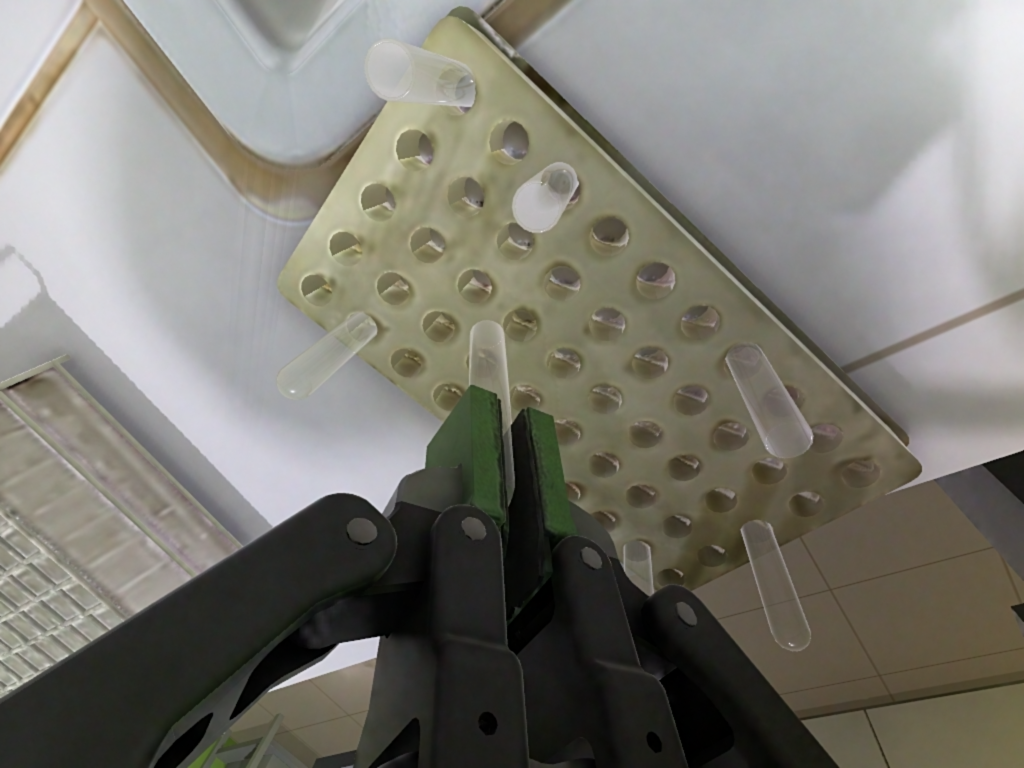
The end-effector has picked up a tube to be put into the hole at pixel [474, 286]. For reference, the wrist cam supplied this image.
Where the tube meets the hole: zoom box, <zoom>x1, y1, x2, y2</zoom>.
<zoom>400, 210, 610, 420</zoom>
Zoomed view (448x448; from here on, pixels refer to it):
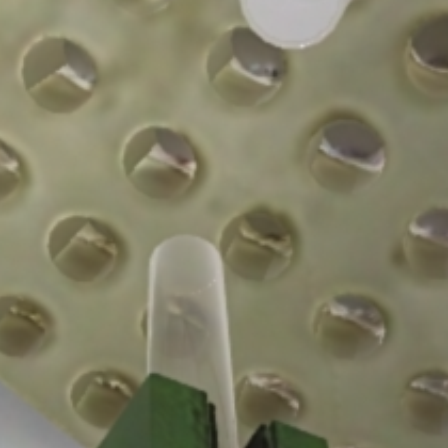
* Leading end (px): (185, 265)
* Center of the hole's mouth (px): (158, 163)
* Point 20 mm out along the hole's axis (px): (125, 202)
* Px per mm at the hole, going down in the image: 6.0
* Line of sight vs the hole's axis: 22°
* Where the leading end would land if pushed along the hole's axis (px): (206, 230)
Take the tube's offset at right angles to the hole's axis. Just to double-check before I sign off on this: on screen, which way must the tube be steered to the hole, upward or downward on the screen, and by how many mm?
Upward, 11.1 mm
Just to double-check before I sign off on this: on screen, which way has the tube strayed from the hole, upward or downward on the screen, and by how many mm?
Downward, 11.1 mm
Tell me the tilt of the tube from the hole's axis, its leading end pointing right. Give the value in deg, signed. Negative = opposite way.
-13
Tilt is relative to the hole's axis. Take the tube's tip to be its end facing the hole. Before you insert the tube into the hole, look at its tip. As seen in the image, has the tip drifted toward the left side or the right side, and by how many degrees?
The left side, 13 degrees
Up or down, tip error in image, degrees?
Up 10°
